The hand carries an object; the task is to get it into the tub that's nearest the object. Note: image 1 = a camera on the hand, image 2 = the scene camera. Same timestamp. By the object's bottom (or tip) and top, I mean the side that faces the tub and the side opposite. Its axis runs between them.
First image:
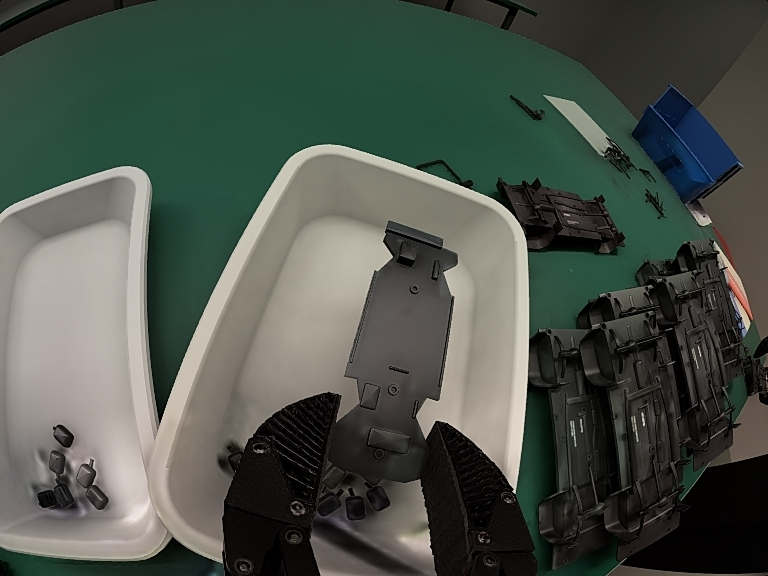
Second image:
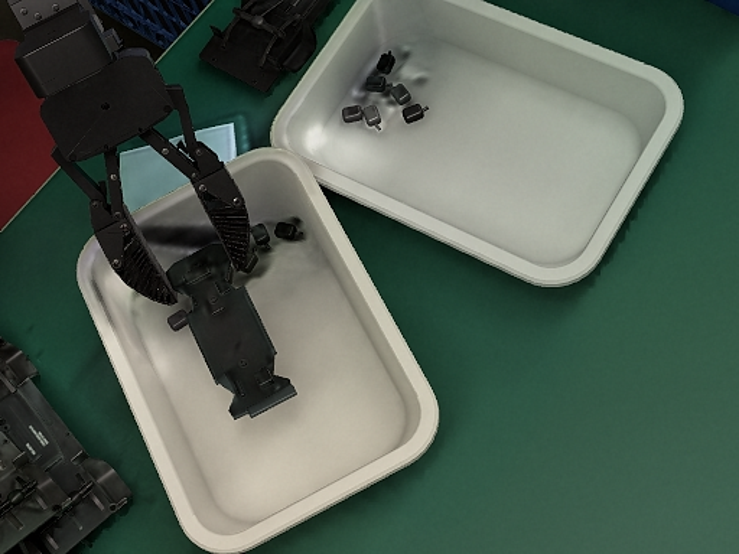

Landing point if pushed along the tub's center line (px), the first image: (397, 346)
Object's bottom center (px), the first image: (402, 341)
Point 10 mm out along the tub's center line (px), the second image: (242, 329)
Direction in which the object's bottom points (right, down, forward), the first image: [-0.23, 0.44, 0.87]
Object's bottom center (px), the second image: (229, 331)
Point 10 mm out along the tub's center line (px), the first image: (386, 327)
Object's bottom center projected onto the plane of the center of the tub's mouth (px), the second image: (232, 336)
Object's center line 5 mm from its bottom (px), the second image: (226, 328)
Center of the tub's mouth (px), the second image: (246, 334)
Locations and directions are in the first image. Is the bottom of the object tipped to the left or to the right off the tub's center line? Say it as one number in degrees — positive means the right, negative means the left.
0
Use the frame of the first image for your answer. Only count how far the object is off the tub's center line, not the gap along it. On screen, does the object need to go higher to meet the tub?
Yes
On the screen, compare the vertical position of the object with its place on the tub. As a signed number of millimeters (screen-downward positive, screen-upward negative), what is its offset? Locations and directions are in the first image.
+6.2 mm
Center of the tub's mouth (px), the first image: (382, 334)
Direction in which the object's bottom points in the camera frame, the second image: [0.19, 0.43, 0.88]
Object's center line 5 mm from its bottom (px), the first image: (405, 338)
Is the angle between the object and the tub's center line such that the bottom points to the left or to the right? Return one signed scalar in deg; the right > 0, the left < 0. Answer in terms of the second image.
0
